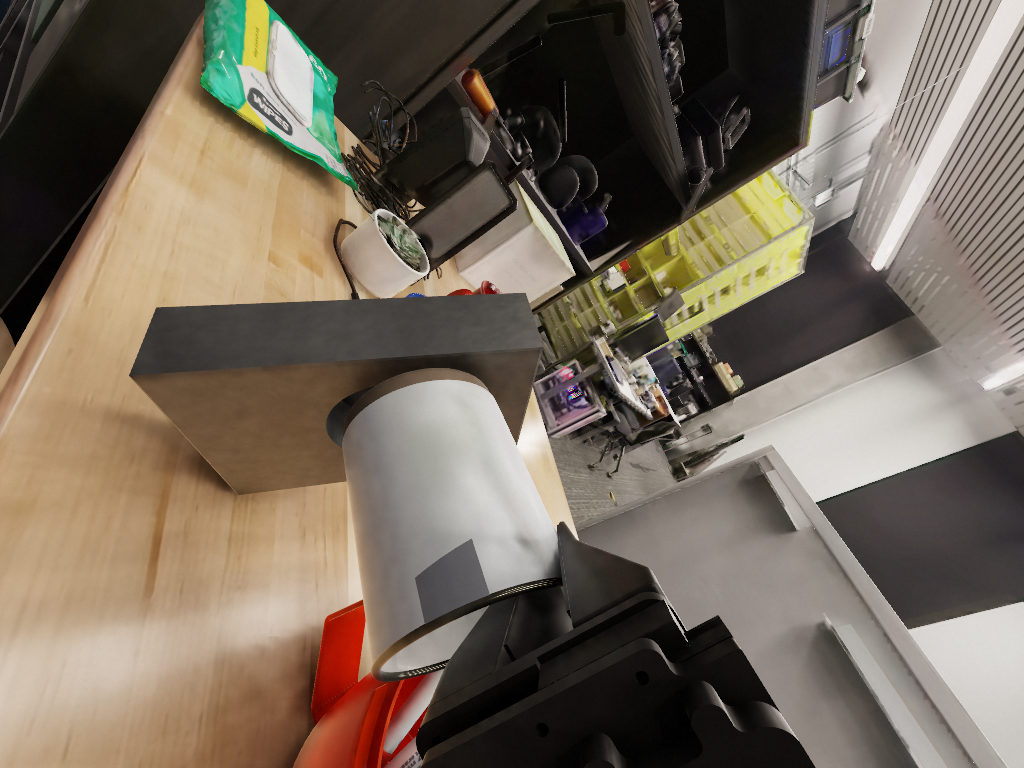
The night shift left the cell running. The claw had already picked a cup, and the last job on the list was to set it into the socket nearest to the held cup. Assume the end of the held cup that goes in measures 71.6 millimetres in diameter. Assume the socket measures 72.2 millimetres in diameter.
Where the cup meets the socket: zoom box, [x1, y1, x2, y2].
[230, 170, 770, 710]
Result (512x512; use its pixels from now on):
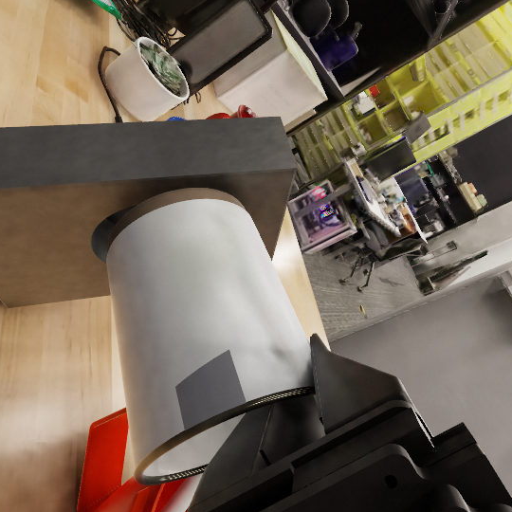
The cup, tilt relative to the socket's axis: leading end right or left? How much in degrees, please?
left, 8.9°
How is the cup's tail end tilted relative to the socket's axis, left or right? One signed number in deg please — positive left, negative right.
-8.9
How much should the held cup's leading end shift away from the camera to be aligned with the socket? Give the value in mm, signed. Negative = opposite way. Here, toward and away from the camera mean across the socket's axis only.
19.6
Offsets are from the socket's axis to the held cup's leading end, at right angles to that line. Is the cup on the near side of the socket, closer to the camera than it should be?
Yes
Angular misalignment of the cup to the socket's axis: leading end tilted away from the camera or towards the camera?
away
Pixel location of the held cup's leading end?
(180, 234)
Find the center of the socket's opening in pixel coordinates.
(163, 241)
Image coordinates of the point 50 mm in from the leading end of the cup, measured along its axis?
(207, 323)
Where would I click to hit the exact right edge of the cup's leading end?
(244, 220)
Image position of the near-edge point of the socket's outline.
(158, 200)
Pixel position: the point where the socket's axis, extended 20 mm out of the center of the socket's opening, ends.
(165, 274)
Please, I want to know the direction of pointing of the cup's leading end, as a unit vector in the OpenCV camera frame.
[-0.36, -0.72, 0.60]
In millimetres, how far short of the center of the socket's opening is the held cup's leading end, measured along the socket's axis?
9.0 mm
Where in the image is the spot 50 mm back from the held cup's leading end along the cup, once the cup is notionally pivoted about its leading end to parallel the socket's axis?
(188, 331)
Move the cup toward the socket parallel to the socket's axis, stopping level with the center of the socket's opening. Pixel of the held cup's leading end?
(178, 219)
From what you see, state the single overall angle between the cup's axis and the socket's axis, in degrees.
10.0°
